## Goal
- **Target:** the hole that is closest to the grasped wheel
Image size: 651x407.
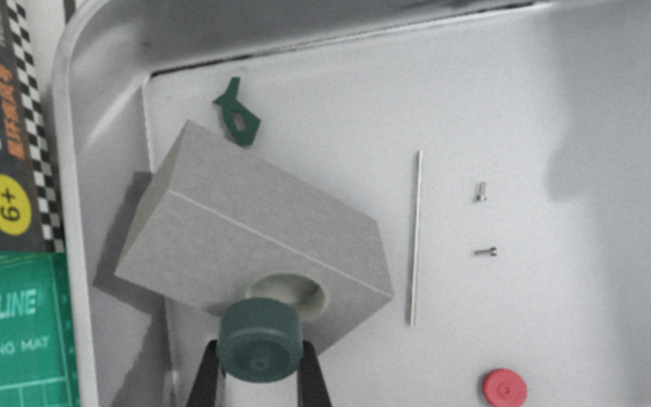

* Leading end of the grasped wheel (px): (260, 323)
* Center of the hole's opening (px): (284, 299)
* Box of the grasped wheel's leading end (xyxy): [219, 294, 301, 349]
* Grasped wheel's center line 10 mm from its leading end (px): (259, 355)
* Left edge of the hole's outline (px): (245, 299)
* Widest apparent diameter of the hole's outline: 79 px
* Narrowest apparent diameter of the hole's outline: 51 px
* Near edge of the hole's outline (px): (285, 272)
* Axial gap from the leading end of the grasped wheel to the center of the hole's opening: 9 mm
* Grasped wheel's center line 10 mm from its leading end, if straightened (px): (259, 357)
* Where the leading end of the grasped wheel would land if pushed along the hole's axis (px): (261, 295)
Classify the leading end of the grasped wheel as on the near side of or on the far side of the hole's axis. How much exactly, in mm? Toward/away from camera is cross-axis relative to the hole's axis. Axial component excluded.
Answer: Near side, 2 mm
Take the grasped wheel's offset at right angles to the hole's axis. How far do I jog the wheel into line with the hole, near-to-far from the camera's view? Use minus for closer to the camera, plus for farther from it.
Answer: +2 mm
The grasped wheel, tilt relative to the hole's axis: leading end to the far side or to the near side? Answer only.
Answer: Far side
